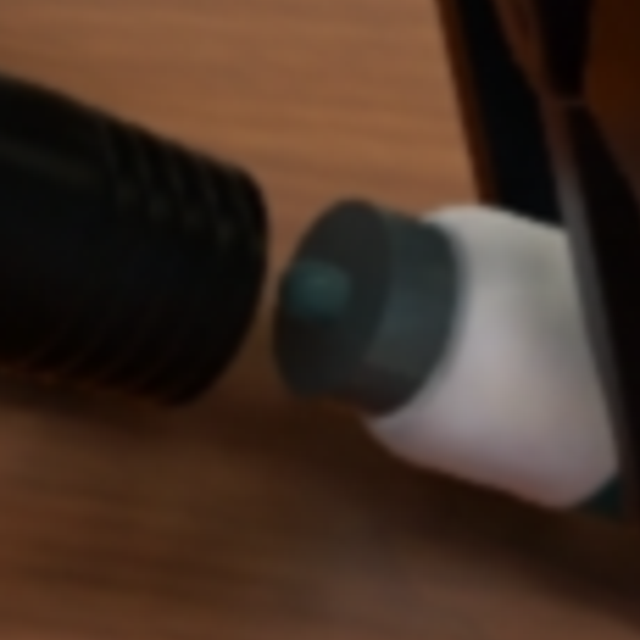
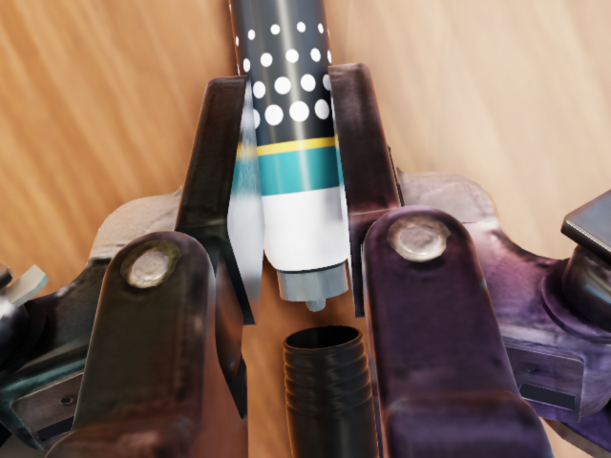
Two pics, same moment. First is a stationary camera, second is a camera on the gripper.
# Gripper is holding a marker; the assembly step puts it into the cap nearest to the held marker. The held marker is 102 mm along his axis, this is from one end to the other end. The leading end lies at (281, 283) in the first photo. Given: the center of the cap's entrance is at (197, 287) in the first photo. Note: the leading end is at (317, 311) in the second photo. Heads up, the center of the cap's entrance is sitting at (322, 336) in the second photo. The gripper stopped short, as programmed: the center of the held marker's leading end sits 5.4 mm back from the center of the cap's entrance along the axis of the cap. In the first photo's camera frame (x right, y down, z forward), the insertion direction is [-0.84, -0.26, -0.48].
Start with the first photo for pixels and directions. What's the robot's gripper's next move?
Move the marker 2 mm down in the image. Then guide it straight in.
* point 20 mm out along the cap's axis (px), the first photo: (462, 372)
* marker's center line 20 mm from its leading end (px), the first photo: (545, 364)
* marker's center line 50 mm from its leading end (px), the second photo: (281, 38)
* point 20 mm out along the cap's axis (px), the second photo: (309, 233)
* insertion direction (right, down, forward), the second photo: [0.12, 0.99, 0.10]
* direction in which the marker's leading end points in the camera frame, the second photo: [0.13, 0.99, 0.11]
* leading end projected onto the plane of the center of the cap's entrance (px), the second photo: (320, 339)
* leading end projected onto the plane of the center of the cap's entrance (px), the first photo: (209, 259)

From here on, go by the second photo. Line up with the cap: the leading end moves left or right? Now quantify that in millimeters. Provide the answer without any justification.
0 mm

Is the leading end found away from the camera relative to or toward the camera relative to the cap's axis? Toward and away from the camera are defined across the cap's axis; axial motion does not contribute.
toward
